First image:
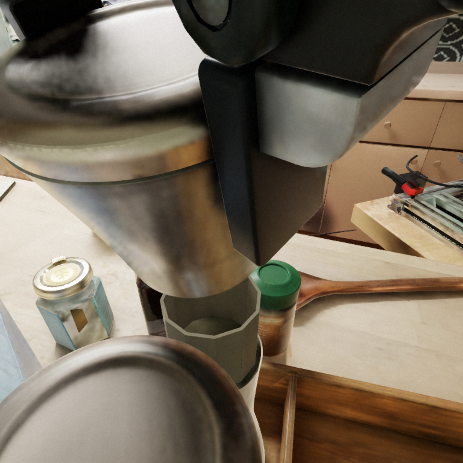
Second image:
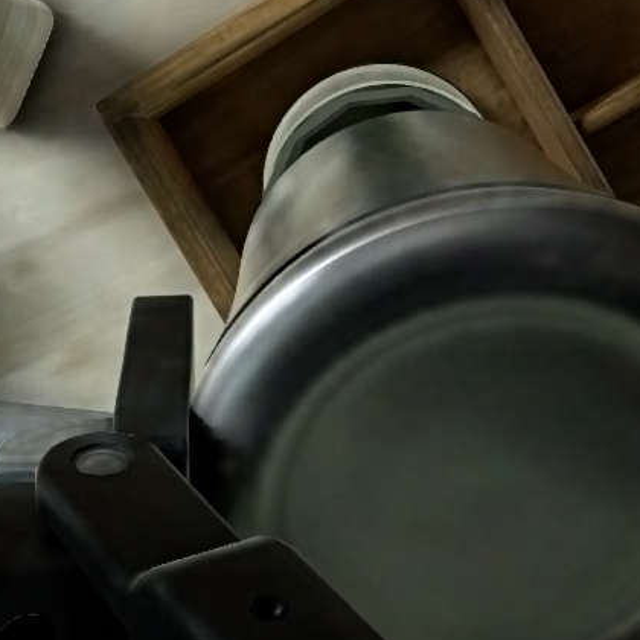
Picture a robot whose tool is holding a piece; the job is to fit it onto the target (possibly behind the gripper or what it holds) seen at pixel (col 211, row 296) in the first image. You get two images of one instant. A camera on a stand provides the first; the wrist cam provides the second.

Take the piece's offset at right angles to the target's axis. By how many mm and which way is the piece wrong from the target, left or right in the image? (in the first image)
3 mm left

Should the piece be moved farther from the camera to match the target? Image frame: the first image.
Yes

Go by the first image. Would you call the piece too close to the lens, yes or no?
Yes

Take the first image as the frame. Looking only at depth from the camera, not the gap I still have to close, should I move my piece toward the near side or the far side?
Toward the far side.

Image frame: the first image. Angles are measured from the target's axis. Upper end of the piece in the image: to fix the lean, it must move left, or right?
right

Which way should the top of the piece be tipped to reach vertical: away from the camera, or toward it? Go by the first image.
away
